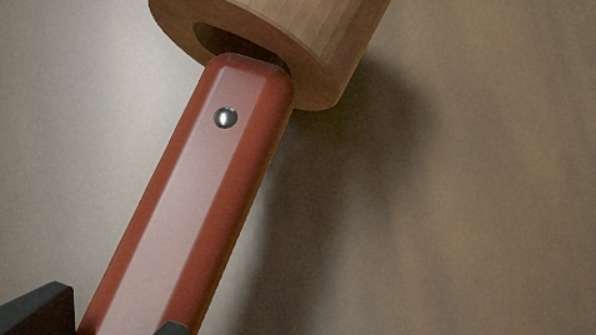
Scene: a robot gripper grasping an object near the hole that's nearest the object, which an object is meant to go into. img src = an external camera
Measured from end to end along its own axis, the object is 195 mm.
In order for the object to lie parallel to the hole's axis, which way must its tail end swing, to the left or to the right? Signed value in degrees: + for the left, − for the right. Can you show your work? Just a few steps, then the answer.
Leading end at (259, 66)
30 mm back along its center line: (192, 213)
If it were straight, that would be at (176, 210)
The difference has a component of 14.7 px to the right
At about 5.94 px/mm, that's 14.7 / 5.94 = 2.5 mm
Its tail end leans asin(2.5 / 30) = 5° that way, so its leading end points to the left
So: 5

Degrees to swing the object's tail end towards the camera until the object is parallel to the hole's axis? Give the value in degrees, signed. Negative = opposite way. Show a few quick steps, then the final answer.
Leading end at (259, 66)
30 mm back along its center line: (192, 213)
If it were straight, that would be at (176, 210)
The difference has a component of 3.4 px nearer to the camera
At about 0.99 px/mm, that's 3.4 / 0.99 = 3.4 mm
Its tail end leans asin(3.4 / 30) = 7° that way, so its leading end points further from the camera
So: -7
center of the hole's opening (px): (242, 52)
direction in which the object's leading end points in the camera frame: [0.32, -0.83, 0.46]
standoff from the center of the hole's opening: 1.3 mm
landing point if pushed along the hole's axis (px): (262, 60)
